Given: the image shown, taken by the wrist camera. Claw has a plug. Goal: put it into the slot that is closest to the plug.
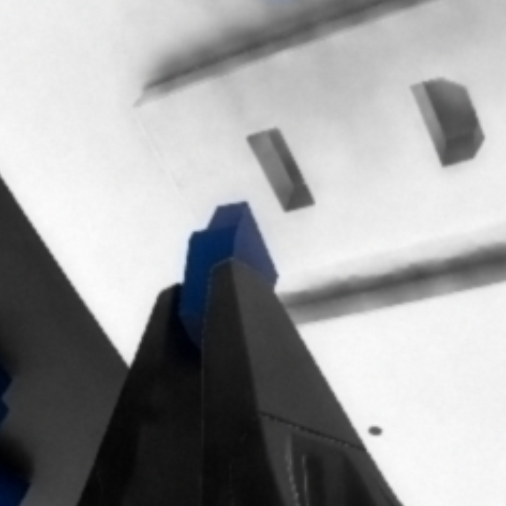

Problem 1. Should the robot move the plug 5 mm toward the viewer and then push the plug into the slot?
Not yet. Twist the plug 6° anticlockwise, as seen from its rear end. Then make that move, and slide it straight in.
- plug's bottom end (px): (248, 242)
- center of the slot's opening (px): (281, 170)
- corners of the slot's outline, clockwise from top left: (245, 136), (277, 126), (316, 204), (284, 212)
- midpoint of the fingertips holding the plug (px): (213, 284)
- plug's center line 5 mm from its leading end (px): (242, 257)
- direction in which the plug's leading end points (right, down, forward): [0.26, -0.54, 0.80]
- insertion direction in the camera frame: [0.29, -0.53, 0.80]
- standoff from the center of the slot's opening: 19 mm
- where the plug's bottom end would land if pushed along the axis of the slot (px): (271, 189)
